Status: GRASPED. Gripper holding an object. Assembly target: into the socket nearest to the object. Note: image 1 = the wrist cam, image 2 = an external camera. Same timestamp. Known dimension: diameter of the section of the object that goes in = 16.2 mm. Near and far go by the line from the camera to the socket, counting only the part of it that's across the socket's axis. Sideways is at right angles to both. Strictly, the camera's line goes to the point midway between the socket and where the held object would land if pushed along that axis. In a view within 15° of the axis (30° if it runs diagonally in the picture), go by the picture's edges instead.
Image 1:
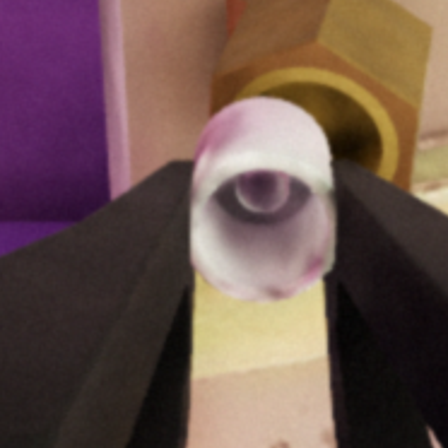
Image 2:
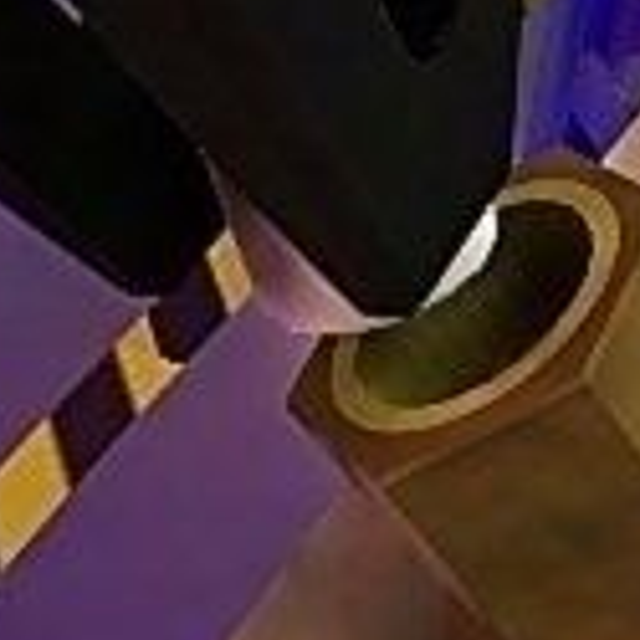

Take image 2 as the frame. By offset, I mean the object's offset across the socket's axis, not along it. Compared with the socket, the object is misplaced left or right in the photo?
Left
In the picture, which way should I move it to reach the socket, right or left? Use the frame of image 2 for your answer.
right
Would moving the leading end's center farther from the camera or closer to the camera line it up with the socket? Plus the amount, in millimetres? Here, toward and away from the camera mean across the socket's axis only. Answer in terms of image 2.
Closer, 4 mm
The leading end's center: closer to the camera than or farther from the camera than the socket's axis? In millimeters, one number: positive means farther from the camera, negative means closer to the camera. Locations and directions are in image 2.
4
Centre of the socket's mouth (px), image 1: (309, 144)
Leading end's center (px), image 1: (262, 159)
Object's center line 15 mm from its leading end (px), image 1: (263, 219)
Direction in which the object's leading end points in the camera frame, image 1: [-0.02, -0.21, 0.98]
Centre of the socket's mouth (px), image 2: (471, 301)
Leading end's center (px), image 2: (377, 262)
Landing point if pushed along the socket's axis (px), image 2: (413, 308)
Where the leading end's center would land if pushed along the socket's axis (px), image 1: (270, 138)
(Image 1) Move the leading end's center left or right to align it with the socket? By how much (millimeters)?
Right, 5 mm
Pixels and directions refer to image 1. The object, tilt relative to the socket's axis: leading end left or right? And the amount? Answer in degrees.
Left, 9°
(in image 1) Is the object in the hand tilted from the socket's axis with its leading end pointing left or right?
Left
